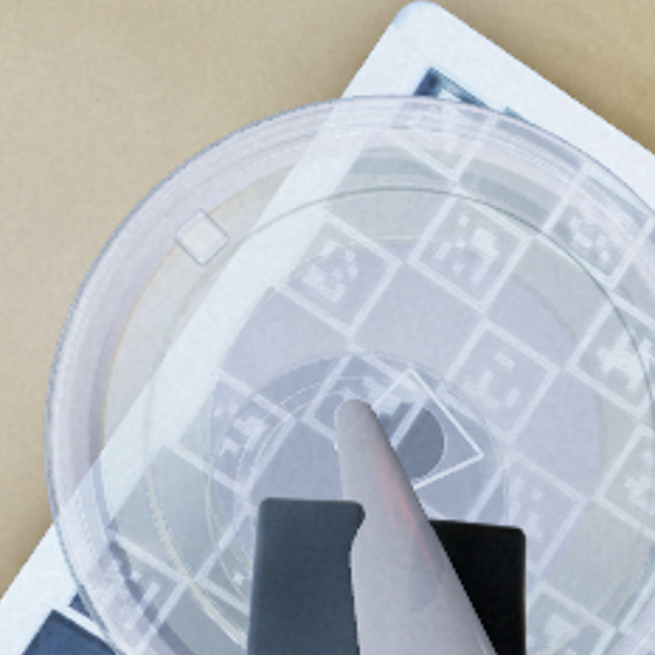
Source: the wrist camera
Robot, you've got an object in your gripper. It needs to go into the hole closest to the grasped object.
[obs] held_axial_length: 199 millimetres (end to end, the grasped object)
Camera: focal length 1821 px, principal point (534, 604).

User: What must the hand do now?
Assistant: Swing the object's rear end 10 deg up in the image, pivoting on its lower end. Move the object 0.84 cm right and 0.19 cm down in the image. Then guide it straight in.
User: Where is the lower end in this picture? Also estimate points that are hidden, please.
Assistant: (355, 419)
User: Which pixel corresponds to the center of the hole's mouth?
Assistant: (414, 434)
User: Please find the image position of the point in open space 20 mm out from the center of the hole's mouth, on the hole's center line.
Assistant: (423, 418)
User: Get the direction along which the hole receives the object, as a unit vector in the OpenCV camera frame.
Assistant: [-0.12, 0.01, 0.99]
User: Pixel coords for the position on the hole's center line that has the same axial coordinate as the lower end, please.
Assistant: (414, 433)
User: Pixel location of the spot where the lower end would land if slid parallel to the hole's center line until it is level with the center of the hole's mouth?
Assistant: (355, 420)
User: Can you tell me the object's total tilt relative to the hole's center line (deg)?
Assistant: 10 deg
